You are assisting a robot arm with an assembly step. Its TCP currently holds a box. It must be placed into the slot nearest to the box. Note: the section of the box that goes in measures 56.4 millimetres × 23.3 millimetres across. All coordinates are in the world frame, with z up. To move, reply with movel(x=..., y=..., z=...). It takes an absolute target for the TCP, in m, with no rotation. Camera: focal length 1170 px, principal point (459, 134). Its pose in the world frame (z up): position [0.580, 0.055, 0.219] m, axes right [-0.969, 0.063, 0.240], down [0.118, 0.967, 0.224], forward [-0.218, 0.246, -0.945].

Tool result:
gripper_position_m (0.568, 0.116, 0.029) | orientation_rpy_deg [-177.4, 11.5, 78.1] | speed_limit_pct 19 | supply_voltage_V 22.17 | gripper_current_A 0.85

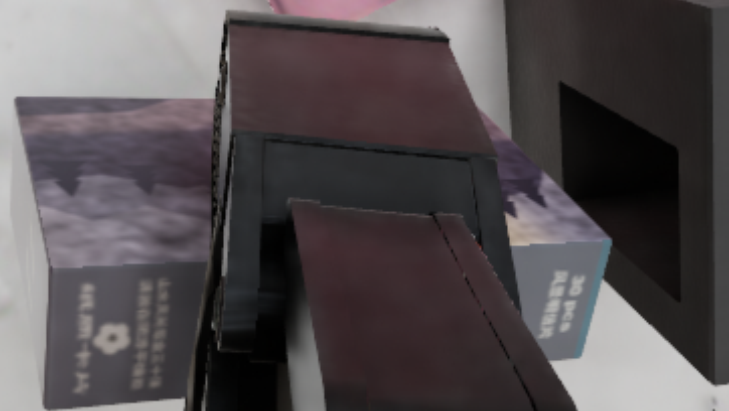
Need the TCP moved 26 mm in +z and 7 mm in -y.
movel(x=0.568, y=0.109, z=0.055)
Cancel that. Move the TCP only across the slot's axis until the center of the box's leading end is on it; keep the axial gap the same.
movel(x=0.568, y=0.111, z=0.028)
